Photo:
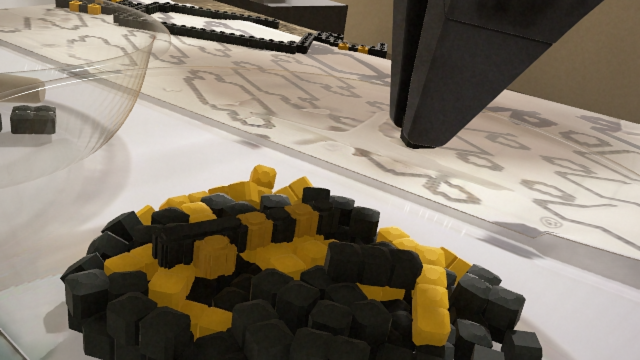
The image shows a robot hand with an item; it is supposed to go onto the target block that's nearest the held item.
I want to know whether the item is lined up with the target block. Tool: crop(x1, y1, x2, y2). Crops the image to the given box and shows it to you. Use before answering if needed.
crop(270, 120, 480, 330)
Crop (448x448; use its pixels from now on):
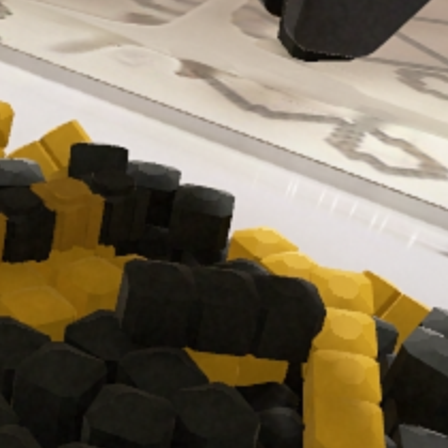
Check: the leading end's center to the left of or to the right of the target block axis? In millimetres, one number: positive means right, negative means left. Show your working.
Leading end at (316, 47), target block at (296, 260)
Gap along the axis ≈ 28.4 mm
Pushed straight on, it lands at (273, 244)
Its miss has a component of 25.7 px left
Scale that way ≈ 7.63 px/mm
Offset = 25.7 / 7.63 = 3.4 mm
Answer: -3.4
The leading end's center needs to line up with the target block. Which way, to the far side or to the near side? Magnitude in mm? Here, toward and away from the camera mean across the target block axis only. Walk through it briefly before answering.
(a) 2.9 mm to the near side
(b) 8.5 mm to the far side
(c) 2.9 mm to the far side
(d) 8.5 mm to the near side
Leading end at (316, 47), target block at (296, 260)
Gap along the axis ≈ 28.4 mm
Pushed straight on, it lands at (273, 244)
Its miss has a component of 10.2 px to the far side
Scale that way ≈ 3.54 px/mm
Offset = 10.2 / 3.54 = 2.9 mm
Answer: a
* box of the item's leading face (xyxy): [274, 33, 360, 61]
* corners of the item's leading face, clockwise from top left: (274, 33), (337, 33), (360, 61), (295, 61)
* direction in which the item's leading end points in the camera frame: [-0.08, 0.88, 0.46]
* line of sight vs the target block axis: 62 deg
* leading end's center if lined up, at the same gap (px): (342, 60)
